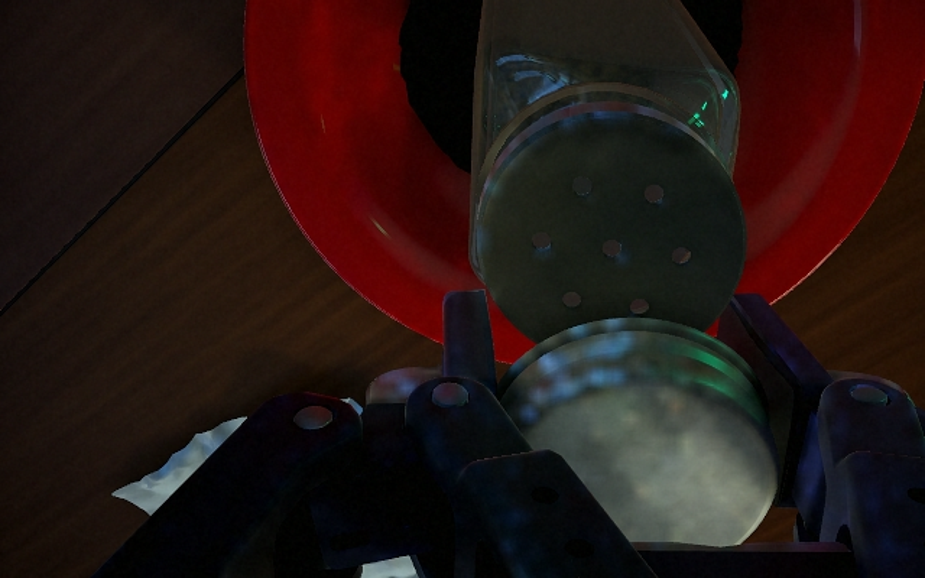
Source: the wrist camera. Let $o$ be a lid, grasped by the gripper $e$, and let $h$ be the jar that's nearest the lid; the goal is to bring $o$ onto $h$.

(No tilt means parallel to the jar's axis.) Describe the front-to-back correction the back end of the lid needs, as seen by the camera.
Leaning toward the camera
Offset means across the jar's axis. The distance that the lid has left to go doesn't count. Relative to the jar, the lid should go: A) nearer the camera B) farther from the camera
A
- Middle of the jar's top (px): [611, 250]
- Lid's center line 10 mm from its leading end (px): [636, 478]
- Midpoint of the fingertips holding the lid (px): [596, 335]
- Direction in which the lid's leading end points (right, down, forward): [-0.01, -0.59, 0.81]
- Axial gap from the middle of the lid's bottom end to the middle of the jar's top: 6 mm
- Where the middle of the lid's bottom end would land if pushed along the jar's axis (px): [621, 410]
